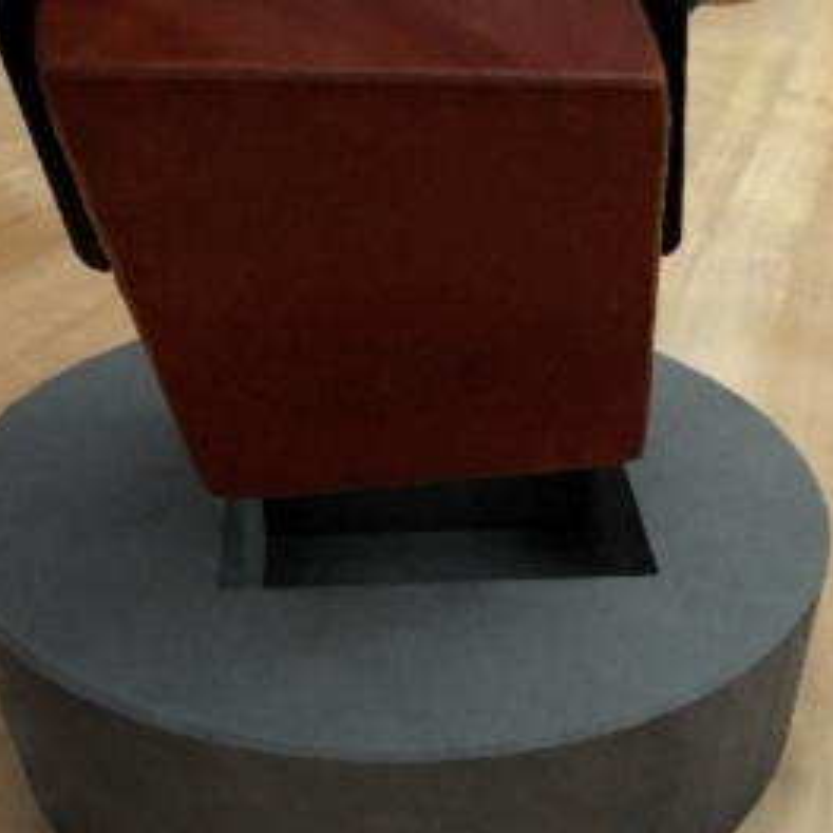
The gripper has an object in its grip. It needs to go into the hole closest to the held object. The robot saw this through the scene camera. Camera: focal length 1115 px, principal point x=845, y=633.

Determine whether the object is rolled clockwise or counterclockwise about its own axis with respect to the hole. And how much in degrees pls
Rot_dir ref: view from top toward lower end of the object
Counterclockwise, 2.5°
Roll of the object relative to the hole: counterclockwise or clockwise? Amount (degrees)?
Counterclockwise, 2.5°
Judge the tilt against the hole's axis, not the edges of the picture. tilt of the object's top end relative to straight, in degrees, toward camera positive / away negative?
+15.7°
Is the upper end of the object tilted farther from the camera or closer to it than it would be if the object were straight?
closer
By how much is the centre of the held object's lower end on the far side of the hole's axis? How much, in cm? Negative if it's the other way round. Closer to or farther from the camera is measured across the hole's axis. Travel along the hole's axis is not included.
0.44
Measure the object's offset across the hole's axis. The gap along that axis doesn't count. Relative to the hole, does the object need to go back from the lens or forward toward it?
Forward toward the lens, 4.4 mm.
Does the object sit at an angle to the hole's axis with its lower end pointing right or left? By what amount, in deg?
Right, 4.1°
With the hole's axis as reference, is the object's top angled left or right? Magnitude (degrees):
Left, 4.1°
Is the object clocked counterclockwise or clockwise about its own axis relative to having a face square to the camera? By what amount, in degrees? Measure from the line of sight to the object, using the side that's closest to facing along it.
Counterclockwise, 0.6°
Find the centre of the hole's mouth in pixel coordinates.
x=439, y=469
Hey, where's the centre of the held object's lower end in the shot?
x=416, y=342
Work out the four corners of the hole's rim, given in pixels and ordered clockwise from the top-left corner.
x=243, y=375, x=597, y=384, x=660, y=575, x=212, y=591
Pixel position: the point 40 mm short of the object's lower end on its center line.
x=372, y=38
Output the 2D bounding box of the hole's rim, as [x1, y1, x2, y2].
[212, 375, 660, 591]
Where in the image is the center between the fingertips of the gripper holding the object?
x=403, y=254
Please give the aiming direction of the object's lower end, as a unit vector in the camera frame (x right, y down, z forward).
[-0.20, 0.56, 0.80]
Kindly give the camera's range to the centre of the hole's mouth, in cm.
16.4 cm
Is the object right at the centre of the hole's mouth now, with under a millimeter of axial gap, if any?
No
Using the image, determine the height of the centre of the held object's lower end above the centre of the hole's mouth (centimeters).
1.64 cm
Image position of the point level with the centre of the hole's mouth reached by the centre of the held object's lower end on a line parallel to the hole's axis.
x=421, y=452
